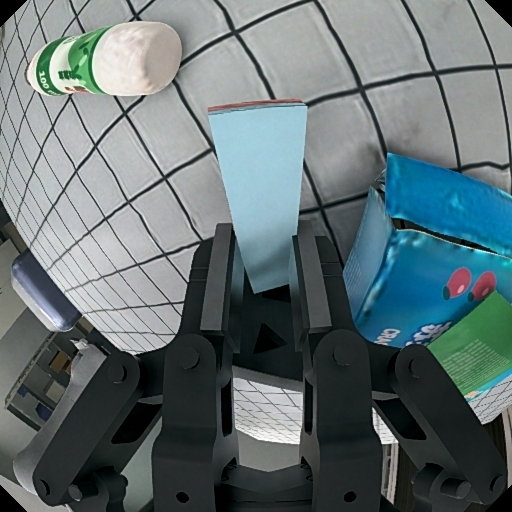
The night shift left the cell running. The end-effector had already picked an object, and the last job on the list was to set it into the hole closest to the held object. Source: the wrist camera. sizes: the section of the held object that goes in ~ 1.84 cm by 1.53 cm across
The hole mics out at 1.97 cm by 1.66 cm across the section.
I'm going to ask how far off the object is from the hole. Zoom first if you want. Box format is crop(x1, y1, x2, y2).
crop(140, 110, 380, 350)
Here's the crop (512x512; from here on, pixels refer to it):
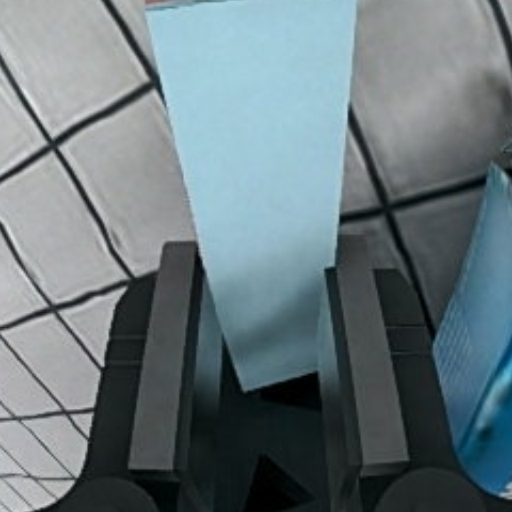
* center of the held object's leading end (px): (272, 346)
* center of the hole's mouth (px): (303, 371)
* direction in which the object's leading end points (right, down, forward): [0.06, 0.44, 0.89]
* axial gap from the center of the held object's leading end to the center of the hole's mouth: 3.6 mm
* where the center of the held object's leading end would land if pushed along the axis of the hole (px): (272, 356)

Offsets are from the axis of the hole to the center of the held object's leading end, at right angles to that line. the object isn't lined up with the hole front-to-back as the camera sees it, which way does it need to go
forward, toward the camera

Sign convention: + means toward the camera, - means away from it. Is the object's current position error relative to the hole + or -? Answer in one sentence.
The error is -.

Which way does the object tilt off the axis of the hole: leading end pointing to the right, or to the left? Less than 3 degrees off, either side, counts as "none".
none

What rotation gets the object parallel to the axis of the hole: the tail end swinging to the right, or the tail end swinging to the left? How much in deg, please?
0 degrees

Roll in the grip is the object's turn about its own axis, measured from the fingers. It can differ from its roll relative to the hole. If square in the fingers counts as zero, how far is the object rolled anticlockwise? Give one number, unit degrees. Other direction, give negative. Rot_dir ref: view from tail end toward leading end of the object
15

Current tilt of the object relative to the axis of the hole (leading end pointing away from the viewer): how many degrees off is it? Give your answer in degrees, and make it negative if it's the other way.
12

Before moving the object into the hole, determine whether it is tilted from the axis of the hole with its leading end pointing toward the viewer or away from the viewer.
away

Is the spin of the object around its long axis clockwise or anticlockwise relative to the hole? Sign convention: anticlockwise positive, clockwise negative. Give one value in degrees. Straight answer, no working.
30

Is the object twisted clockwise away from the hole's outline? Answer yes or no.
No
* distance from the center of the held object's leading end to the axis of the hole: 7.4 mm
